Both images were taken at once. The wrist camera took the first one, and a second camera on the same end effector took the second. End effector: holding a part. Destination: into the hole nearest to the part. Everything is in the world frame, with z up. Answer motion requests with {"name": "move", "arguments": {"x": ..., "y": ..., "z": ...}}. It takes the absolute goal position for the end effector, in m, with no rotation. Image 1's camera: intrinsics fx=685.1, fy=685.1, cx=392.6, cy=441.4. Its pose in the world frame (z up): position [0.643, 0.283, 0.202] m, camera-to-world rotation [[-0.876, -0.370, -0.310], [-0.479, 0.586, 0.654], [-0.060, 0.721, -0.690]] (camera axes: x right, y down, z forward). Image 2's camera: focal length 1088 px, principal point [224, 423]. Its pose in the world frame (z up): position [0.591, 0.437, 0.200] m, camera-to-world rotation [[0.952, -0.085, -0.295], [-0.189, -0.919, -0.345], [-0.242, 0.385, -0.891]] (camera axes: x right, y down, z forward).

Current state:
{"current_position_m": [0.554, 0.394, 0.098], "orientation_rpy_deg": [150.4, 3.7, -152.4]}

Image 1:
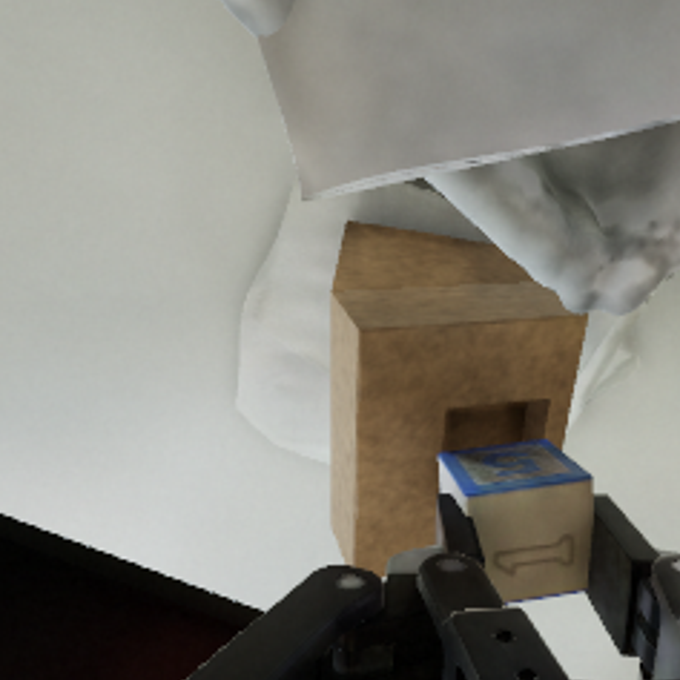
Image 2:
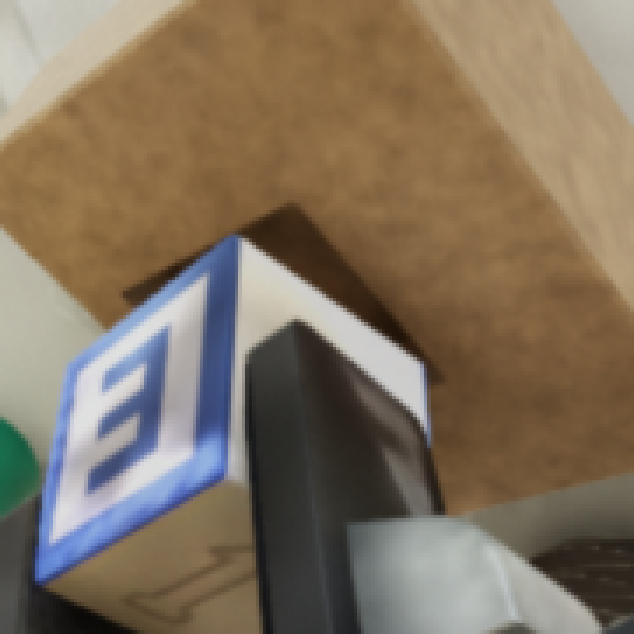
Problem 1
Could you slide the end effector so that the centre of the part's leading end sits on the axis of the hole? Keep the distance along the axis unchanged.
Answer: {"name": "move", "arguments": {"x": 0.553, "y": 0.387, "z": 0.095}}
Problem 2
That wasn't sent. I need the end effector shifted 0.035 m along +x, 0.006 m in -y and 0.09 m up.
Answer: {"name": "move", "arguments": {"x": 0.589, "y": 0.388, "z": 0.188}}
